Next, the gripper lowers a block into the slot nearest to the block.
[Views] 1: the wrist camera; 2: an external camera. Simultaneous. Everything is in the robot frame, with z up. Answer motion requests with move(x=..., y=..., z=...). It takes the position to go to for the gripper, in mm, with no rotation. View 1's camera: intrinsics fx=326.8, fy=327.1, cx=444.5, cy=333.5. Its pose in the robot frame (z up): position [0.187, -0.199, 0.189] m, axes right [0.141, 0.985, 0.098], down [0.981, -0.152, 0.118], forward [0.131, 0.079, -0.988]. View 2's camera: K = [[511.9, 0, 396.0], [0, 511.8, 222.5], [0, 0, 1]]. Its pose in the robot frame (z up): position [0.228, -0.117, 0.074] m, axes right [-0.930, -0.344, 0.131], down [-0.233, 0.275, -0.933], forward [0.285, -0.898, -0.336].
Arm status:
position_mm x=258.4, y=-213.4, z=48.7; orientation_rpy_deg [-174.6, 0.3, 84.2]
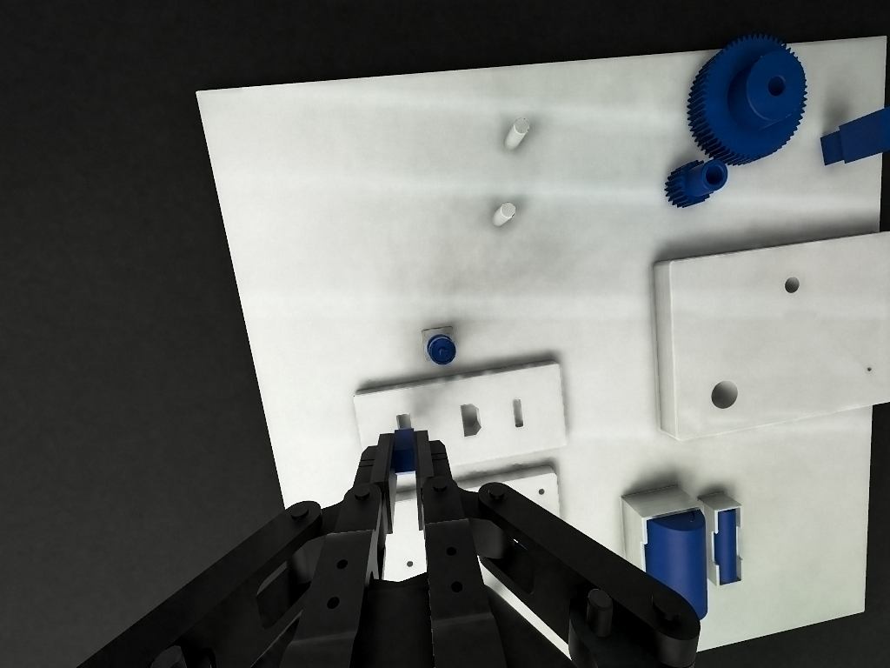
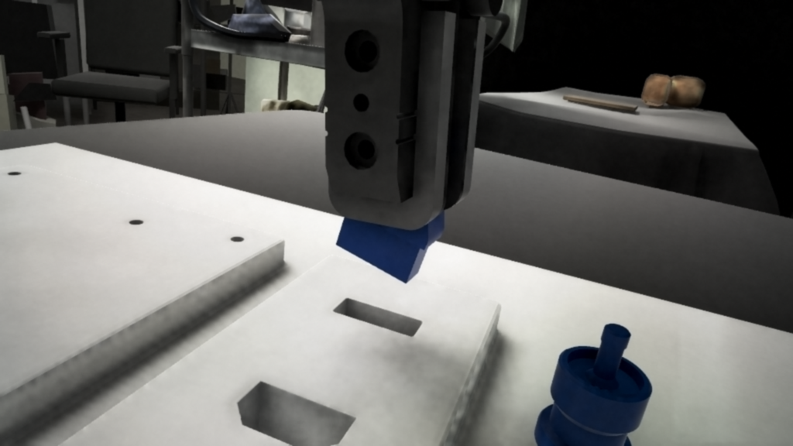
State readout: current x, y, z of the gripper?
x=258.4, y=-213.4, z=48.7
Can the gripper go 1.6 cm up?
move(x=258.4, y=-213.4, z=64.7)
